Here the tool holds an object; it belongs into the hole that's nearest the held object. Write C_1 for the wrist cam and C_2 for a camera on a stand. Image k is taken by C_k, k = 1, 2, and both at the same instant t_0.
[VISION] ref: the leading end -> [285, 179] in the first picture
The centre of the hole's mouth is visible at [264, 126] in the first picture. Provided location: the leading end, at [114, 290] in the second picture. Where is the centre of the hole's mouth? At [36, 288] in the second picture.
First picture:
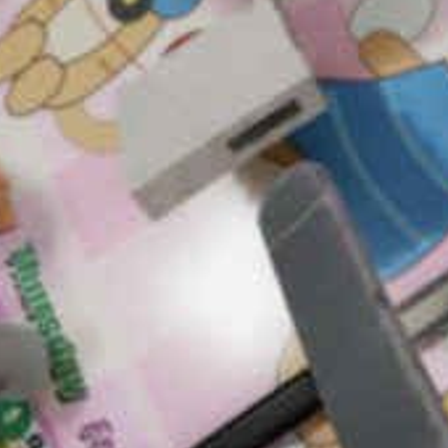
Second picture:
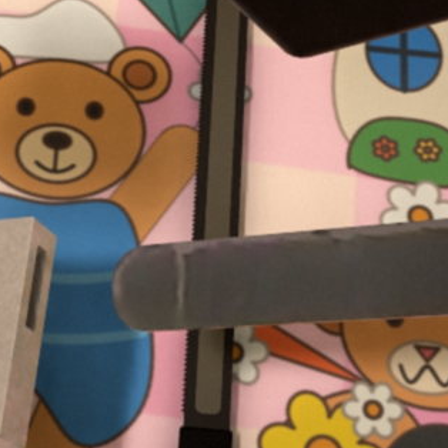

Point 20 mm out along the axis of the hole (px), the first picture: [283, 173]
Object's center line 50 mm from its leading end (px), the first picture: [351, 335]
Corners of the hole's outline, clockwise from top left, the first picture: [224, 143], [295, 97], [303, 109], [233, 155]
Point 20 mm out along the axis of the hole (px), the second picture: [114, 282]
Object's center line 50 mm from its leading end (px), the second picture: [326, 274]
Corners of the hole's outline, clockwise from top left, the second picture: [38, 244], [47, 251], [34, 332], [25, 326]
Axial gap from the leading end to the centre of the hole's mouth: 19.0 mm
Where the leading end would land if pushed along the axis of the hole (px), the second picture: [41, 294]
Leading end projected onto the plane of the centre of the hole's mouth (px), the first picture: [267, 135]

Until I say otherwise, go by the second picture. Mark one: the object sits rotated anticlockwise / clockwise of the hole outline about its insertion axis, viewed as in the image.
anticlockwise

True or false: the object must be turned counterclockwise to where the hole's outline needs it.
False

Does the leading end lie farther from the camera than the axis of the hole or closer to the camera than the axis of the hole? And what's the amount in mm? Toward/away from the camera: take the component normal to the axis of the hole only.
Farther, 2.1 mm
